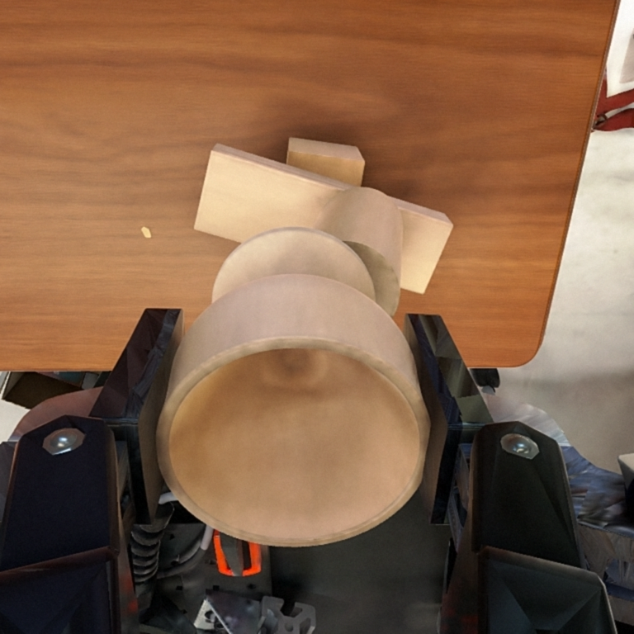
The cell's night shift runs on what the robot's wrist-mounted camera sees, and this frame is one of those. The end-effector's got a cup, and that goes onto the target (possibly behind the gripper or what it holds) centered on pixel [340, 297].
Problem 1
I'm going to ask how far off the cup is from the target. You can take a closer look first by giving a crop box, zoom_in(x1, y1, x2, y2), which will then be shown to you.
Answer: zoom_in(140, 200, 460, 520)
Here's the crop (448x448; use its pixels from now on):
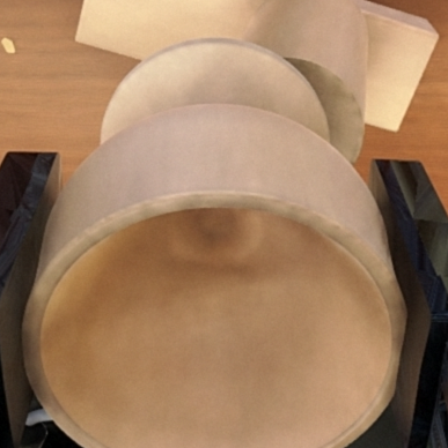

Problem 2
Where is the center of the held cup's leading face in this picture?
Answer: x=215, y=140

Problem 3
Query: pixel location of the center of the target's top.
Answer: x=281, y=136

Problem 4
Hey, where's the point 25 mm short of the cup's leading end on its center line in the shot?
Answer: x=216, y=213

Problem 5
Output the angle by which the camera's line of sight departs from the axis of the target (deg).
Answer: 26

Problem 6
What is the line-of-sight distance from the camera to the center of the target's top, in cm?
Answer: 14.5 cm

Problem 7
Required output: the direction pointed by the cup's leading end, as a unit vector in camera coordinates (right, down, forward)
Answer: [-0.04, -0.48, 0.88]

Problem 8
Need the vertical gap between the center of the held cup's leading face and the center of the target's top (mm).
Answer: 1.7

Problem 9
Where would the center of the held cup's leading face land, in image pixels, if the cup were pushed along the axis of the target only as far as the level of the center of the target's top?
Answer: x=215, y=137

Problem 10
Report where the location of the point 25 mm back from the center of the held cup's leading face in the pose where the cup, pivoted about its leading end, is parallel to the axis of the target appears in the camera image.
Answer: x=213, y=210

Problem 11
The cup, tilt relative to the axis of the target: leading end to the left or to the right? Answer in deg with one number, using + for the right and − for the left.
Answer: -1

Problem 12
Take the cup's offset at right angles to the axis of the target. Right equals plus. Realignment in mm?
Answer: 12.2 mm

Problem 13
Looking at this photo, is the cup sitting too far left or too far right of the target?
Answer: It's sitting too far left.

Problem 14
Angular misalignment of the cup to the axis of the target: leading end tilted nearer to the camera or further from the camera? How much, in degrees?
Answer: 1° nearer

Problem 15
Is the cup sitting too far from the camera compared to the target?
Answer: No

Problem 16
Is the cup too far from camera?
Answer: No
